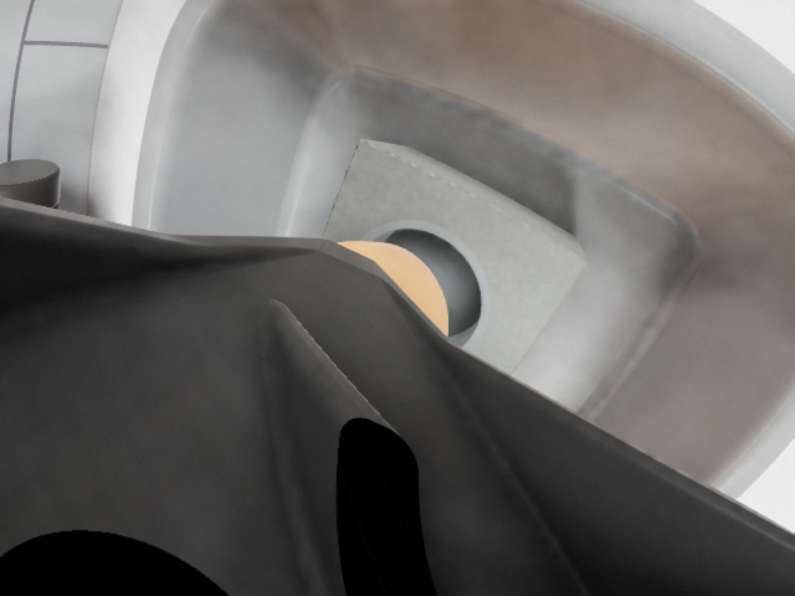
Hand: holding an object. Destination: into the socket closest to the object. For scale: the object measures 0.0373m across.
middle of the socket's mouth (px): (411, 299)
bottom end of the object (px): (377, 318)
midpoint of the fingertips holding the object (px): (301, 320)
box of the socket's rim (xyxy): [349, 228, 481, 360]
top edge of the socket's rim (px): (412, 228)
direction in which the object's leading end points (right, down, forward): [0.43, -0.11, 0.89]
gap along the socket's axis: 13 mm
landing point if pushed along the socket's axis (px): (396, 302)
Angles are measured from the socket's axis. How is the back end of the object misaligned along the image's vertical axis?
Tilted up
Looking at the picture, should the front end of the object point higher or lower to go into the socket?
higher
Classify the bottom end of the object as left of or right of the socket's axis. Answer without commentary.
left
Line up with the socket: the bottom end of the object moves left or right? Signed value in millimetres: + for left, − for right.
-4
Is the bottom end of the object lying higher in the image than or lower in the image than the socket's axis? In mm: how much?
lower, 1 mm
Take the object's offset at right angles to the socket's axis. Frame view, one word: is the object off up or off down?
down
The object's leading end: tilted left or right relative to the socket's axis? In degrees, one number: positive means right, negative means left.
4
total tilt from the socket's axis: 12°
